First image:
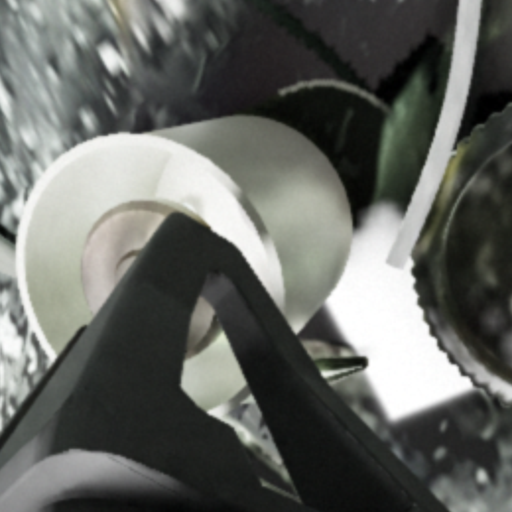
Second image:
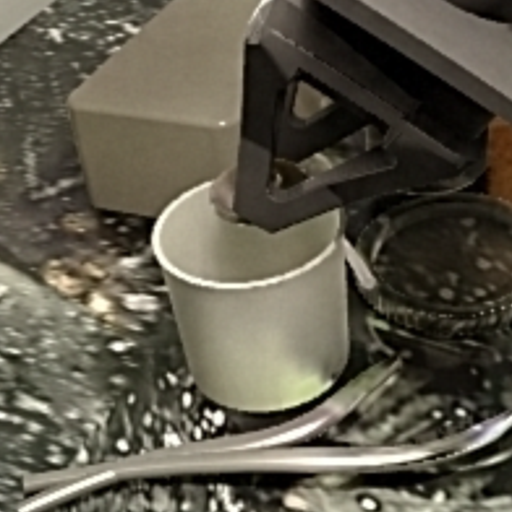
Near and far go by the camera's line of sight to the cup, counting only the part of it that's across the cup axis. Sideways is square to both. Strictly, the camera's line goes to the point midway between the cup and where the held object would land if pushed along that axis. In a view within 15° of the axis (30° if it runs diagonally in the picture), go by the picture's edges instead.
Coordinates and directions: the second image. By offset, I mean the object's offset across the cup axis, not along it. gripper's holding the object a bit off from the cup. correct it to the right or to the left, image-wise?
to the left
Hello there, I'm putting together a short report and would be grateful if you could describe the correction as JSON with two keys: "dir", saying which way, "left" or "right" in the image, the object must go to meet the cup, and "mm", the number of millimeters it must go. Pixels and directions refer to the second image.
{"dir": "left", "mm": 5}
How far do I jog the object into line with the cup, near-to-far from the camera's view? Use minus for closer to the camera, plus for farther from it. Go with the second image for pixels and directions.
-7 mm
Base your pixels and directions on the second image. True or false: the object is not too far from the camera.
False
